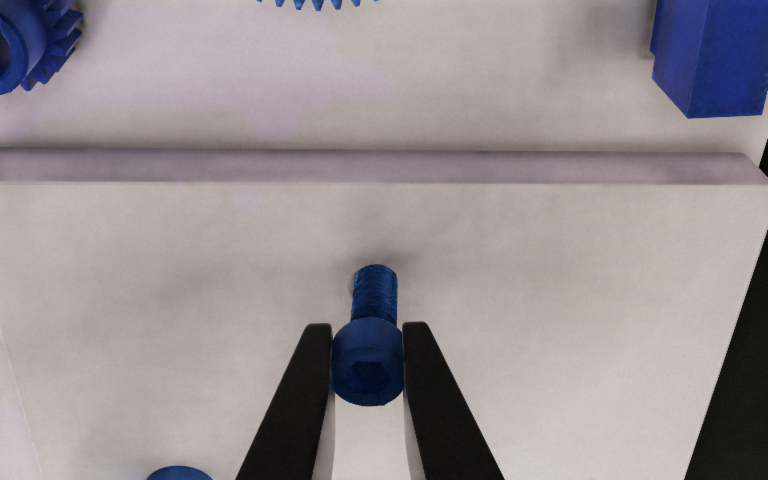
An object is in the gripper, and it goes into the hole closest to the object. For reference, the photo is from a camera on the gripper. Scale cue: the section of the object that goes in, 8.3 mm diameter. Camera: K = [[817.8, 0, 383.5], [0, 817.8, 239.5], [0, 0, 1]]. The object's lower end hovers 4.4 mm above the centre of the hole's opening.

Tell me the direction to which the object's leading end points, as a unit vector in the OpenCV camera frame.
[0.04, -0.51, 0.86]
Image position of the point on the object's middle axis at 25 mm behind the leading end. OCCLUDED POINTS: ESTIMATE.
(369, 366)
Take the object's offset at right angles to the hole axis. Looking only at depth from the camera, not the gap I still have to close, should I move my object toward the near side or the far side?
Toward the far side.
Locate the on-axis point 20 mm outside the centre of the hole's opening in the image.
(376, 352)
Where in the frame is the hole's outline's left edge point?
(349, 287)
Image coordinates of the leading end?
(376, 280)
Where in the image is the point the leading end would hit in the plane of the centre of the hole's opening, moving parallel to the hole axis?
(375, 267)
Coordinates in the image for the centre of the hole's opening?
(372, 285)
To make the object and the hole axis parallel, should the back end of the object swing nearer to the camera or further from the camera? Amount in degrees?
further, 2°
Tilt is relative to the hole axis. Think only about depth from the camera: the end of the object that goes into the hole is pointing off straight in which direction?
Away from the camera
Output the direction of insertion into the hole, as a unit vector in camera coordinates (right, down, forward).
[-0.05, -0.54, 0.84]
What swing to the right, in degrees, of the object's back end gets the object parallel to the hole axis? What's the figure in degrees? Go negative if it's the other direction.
5
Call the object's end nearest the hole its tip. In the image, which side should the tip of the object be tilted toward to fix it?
Left
